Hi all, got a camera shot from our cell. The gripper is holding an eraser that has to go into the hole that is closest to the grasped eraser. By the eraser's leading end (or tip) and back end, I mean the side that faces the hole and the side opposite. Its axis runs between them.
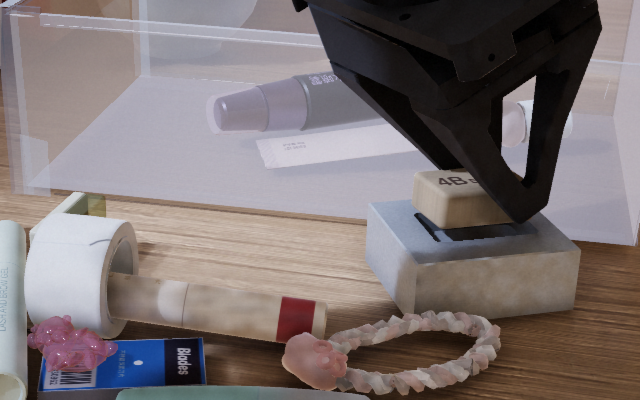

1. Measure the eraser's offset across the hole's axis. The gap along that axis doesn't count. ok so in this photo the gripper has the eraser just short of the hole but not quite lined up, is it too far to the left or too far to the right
too far to the left
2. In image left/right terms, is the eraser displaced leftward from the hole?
Yes
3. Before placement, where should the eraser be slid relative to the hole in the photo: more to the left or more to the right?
It should be slid more to the right.
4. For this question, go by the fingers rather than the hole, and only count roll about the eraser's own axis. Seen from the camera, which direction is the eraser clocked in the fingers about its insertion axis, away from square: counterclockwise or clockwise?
clockwise
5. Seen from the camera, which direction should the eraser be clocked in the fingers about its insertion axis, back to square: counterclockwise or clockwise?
counterclockwise
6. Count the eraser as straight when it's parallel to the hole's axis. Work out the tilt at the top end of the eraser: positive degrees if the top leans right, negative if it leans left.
+2°
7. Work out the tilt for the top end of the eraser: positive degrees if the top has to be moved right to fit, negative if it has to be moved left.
-2°
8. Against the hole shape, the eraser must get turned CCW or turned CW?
CW
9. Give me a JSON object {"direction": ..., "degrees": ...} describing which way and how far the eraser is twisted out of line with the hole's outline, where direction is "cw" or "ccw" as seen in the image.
{"direction": "ccw", "degrees": 6}
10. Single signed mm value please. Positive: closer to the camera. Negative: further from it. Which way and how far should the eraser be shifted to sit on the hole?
2
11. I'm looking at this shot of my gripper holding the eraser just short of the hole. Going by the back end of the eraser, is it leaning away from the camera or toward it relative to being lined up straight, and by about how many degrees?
Away from the camera, 3°
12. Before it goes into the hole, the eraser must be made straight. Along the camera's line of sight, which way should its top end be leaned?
Toward the camera
